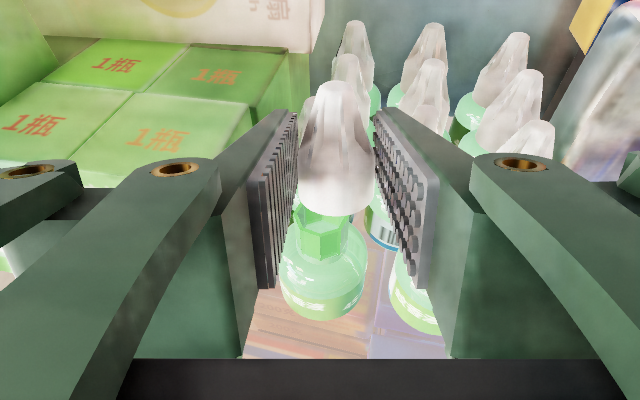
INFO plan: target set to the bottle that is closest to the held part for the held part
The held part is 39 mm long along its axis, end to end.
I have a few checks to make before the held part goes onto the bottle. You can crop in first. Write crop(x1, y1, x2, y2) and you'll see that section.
crop(200, 50, 460, 310)
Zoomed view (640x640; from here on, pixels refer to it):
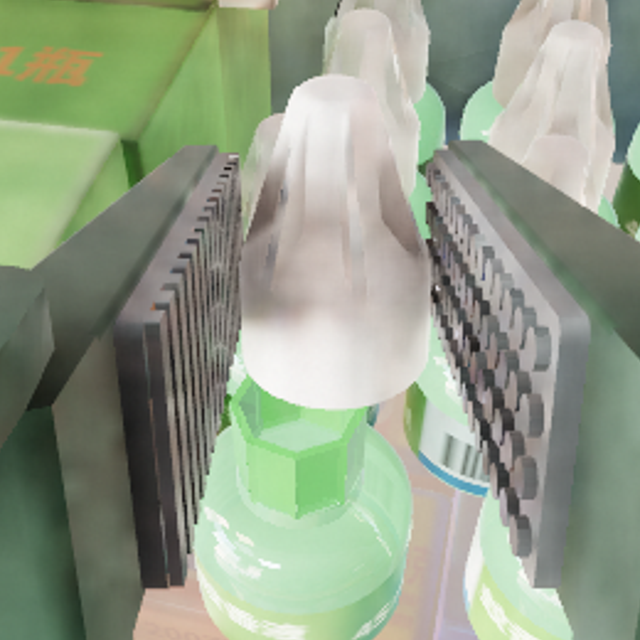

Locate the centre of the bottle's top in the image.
[298, 404]

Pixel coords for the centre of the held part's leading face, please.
[335, 349]

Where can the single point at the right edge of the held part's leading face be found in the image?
[427, 348]

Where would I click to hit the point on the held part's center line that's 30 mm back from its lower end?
[334, 159]

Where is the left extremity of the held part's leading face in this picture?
[242, 349]

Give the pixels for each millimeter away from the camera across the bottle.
4.9

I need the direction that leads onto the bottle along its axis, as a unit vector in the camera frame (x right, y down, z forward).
[0.01, 0.67, 0.74]

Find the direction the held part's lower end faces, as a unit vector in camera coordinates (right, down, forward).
[0.03, 0.77, 0.63]

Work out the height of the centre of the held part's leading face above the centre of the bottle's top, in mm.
12 mm

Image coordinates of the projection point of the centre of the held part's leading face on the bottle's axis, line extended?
[297, 351]

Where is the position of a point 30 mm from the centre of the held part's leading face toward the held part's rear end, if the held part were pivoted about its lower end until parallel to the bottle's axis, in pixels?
[340, 178]

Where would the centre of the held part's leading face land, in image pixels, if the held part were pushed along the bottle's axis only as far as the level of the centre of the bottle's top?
[333, 401]

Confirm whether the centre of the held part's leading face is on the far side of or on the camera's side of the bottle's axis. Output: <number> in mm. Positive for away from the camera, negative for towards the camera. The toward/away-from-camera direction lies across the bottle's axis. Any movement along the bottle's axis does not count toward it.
1

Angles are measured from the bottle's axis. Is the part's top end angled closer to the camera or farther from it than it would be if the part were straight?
It's angled farther from the camera.

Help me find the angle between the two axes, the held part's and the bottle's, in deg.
9°
